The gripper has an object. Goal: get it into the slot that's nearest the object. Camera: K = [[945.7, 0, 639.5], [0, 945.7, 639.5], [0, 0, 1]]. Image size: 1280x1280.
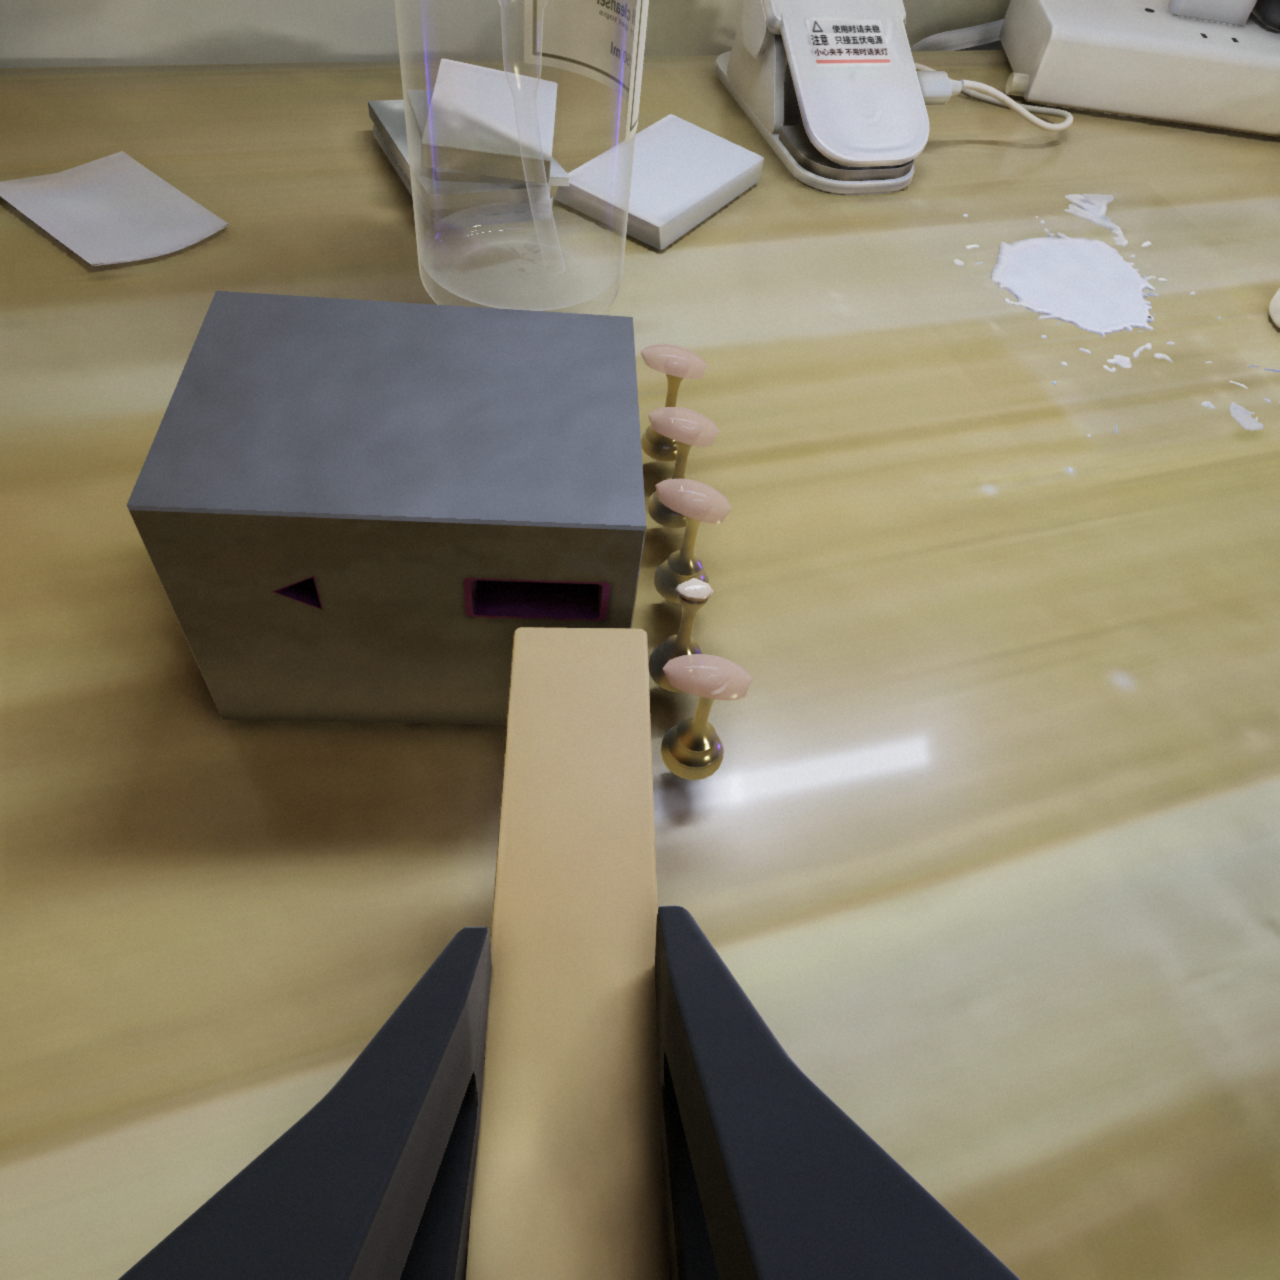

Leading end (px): (580, 642)
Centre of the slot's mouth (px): (537, 600)
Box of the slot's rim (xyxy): [470, 580, 602, 618]
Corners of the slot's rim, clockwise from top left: (470, 580), (602, 584), (599, 618), (473, 615)
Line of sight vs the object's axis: 51°
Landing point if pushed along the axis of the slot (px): (580, 583)

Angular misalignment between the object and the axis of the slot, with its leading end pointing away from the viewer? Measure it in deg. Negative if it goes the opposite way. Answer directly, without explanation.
1

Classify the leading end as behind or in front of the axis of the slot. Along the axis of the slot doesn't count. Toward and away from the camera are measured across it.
In front

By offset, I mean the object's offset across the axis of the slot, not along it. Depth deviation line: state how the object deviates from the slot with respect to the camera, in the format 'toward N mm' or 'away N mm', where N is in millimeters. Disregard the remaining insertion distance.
toward 4.3 mm

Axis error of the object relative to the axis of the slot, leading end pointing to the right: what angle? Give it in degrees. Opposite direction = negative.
1

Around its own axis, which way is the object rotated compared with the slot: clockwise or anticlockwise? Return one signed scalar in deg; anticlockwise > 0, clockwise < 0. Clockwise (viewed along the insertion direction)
3
